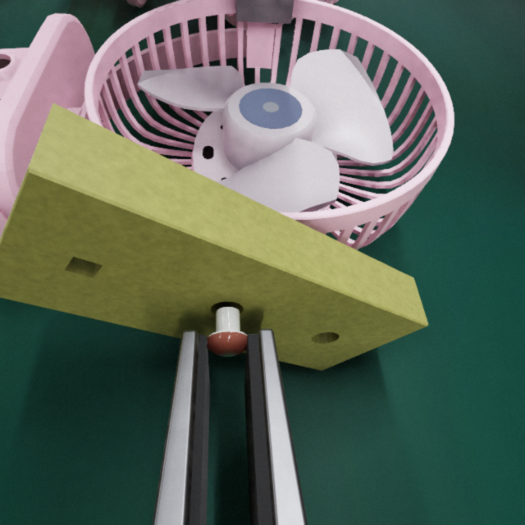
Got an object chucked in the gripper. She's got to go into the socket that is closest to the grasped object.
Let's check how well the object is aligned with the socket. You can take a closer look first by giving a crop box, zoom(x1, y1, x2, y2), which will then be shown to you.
zoom(170, 260, 280, 370)
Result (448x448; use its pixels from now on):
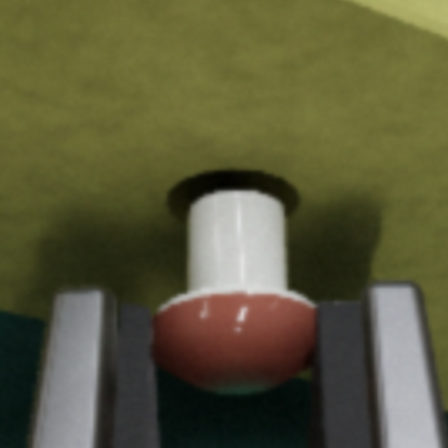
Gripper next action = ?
Shift the object 4.8 mm farther from the camera. Then push it straight in.
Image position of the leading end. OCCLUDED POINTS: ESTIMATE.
(236, 212)
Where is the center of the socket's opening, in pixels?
(232, 201)
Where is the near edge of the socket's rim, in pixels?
(232, 168)
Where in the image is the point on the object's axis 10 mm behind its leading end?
(237, 344)
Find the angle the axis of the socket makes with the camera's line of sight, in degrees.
63°
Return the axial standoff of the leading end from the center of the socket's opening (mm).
3.4 mm
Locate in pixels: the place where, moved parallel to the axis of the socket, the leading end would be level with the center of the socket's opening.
(236, 170)
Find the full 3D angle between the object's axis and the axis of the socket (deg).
0°
